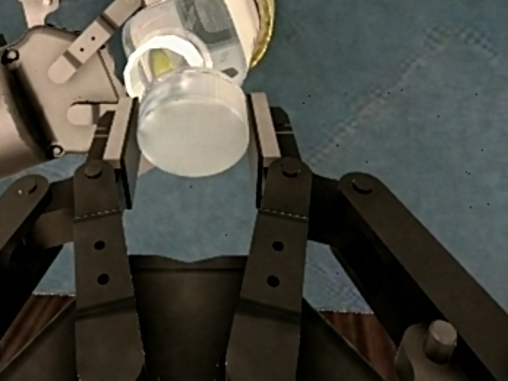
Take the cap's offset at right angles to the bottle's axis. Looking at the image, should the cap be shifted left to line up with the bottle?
Yes
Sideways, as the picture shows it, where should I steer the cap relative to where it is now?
Further left
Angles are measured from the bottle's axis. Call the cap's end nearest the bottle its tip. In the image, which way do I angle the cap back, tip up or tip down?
Tip down
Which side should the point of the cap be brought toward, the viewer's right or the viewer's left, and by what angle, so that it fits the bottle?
The viewer's right, 10°
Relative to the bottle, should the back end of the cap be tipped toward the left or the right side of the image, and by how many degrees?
Toward the left side, 10 degrees
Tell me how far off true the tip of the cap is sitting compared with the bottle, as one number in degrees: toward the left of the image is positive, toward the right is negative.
10°
